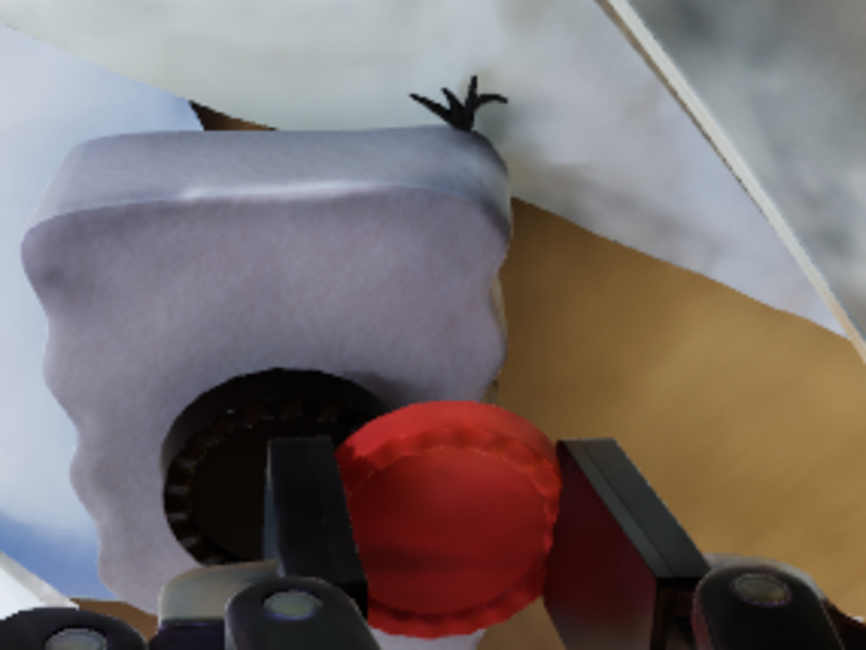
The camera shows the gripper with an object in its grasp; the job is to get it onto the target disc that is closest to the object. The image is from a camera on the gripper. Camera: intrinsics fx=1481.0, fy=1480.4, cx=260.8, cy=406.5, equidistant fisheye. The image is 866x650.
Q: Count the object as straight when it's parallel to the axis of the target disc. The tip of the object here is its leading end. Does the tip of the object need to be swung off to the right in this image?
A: Yes.
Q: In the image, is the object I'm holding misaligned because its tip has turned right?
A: No
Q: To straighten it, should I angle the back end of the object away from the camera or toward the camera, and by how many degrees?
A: Away from the camera, 5 degrees
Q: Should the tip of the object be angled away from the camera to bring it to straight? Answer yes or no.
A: no
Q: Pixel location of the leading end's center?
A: (441, 507)
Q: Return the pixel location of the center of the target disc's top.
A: (291, 502)
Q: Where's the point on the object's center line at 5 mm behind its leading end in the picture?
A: (447, 533)
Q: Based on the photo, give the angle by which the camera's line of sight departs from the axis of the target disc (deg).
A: 42°
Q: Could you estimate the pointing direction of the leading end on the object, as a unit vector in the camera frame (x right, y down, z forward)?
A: [-0.06, -0.55, 0.83]
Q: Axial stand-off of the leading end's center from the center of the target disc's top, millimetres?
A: 5.2 mm
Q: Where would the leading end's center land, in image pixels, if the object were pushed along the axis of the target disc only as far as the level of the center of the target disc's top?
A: (435, 479)
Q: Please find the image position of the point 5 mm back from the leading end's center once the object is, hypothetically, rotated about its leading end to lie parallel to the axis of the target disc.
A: (446, 536)
